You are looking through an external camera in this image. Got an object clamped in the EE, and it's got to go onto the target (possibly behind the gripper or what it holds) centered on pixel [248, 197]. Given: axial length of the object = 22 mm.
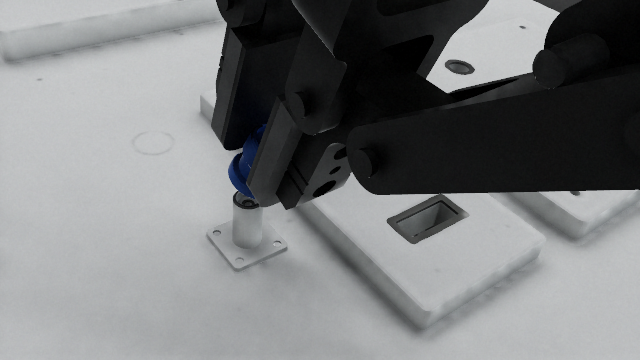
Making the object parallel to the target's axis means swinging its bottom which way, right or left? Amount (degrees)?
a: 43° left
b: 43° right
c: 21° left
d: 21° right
d

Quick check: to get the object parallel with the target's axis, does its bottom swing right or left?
right

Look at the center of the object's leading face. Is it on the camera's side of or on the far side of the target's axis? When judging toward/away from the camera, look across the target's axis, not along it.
far side

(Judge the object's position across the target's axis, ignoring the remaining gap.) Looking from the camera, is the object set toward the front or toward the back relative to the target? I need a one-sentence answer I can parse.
It is set toward the back.

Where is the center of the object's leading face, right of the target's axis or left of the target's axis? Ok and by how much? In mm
0.9 mm right

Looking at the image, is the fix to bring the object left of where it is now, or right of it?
The fix is to bring it left.

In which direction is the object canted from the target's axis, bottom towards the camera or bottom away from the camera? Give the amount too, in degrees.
10° away

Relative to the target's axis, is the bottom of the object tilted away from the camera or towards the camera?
away

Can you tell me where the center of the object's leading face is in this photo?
[252, 178]

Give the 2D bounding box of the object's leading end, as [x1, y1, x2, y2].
[227, 157, 277, 200]

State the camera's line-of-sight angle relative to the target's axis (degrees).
49

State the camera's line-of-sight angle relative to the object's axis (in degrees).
45

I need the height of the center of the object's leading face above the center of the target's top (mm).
4.1

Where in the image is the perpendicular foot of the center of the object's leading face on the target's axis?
[248, 185]

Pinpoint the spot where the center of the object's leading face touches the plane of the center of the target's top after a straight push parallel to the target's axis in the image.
[252, 190]
